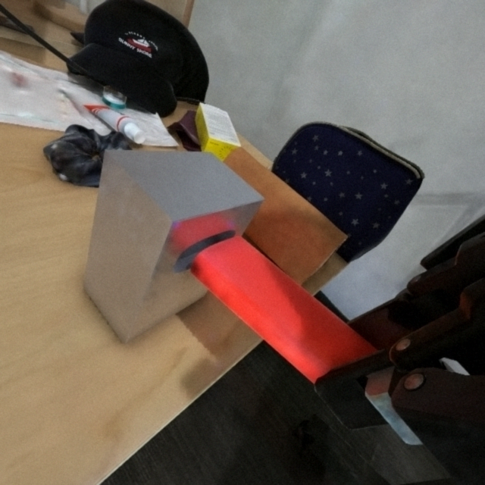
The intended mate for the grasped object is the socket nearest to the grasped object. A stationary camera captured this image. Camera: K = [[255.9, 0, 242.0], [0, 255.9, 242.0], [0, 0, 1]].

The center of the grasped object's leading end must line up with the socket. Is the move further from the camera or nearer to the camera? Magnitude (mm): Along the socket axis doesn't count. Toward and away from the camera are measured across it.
6 mm nearer
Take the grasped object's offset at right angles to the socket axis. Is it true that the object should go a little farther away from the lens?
No
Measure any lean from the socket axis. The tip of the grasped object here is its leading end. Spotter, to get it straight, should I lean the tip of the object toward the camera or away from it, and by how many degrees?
Toward the camera, 6°
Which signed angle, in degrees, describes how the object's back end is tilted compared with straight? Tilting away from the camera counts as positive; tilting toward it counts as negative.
-6°
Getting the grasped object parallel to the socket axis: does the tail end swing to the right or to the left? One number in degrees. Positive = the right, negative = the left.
-5
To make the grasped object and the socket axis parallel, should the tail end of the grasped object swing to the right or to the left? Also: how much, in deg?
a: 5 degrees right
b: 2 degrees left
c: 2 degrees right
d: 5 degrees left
d
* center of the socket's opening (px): [207, 250]
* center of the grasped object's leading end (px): [218, 253]
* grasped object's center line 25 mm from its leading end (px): [250, 280]
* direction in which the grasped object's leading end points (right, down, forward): [-0.73, -0.58, 0.36]
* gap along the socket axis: 4 mm
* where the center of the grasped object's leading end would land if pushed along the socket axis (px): [213, 249]
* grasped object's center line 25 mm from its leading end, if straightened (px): [248, 284]
